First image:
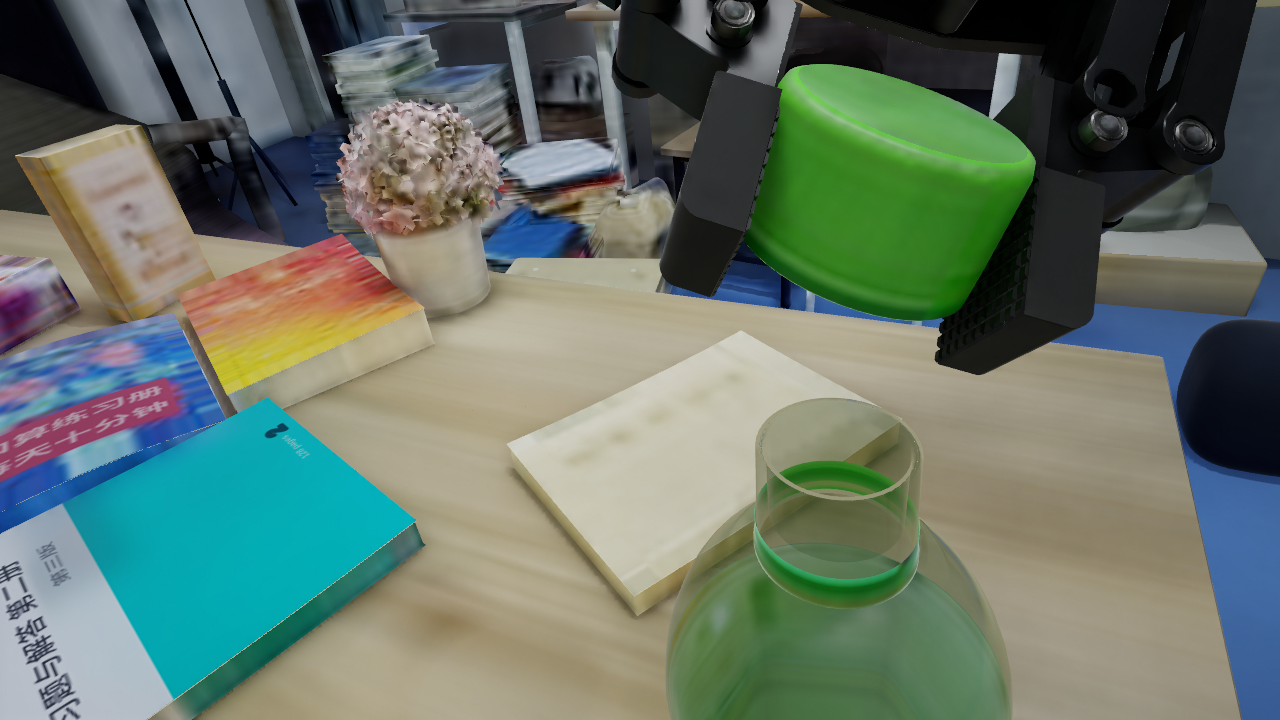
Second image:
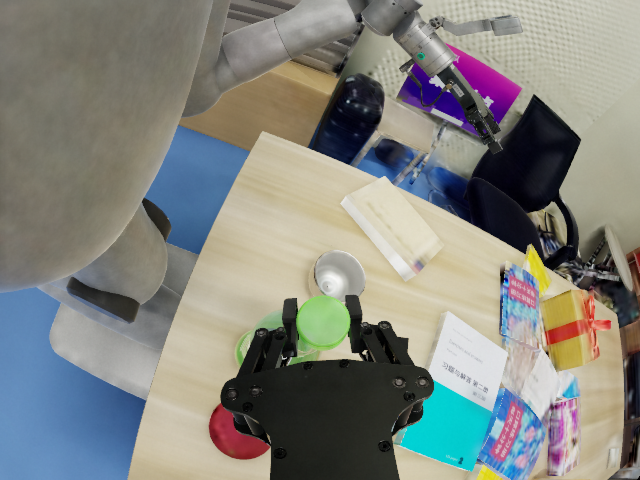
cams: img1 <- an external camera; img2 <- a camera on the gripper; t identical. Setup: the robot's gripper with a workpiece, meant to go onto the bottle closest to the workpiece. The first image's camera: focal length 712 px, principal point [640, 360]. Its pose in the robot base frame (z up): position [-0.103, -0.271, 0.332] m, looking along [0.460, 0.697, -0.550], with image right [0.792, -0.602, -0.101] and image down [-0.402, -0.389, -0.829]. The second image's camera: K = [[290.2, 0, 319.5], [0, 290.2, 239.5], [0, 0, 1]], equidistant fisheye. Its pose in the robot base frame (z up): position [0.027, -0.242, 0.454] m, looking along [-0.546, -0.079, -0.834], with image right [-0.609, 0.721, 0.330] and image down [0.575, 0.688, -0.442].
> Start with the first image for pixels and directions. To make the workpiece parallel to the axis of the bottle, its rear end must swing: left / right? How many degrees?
left, 20 deg
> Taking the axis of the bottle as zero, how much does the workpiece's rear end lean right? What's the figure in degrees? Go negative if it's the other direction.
20
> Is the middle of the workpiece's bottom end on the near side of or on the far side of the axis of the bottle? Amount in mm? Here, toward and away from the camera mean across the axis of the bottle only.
near side, 2 mm
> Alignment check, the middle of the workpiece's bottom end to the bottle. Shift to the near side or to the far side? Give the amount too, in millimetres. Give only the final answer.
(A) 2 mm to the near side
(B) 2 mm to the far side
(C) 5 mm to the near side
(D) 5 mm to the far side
B
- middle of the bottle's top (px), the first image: [837, 446]
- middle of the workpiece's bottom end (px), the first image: [847, 249]
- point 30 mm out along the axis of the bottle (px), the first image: [849, 270]
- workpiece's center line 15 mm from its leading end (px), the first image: [902, 135]
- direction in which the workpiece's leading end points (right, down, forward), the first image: [-0.24, 0.76, 0.60]
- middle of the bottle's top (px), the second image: [305, 336]
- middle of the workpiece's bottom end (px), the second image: [322, 326]
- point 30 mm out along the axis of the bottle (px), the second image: [320, 329]
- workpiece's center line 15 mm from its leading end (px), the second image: [322, 320]
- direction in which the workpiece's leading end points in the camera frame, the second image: [0.01, 0.47, 0.88]
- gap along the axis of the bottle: 34 mm
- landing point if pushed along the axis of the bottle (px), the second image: [306, 334]
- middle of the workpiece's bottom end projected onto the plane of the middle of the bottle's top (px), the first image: [834, 453]
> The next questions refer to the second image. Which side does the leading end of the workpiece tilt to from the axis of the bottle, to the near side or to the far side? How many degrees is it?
far side, 18 deg
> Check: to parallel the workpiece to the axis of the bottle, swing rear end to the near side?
no
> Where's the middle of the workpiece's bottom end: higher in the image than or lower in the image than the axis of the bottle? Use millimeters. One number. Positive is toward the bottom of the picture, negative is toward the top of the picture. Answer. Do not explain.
-1
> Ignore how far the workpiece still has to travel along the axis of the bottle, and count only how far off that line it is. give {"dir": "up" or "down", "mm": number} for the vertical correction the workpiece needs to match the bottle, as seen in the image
{"dir": "down", "mm": 1}
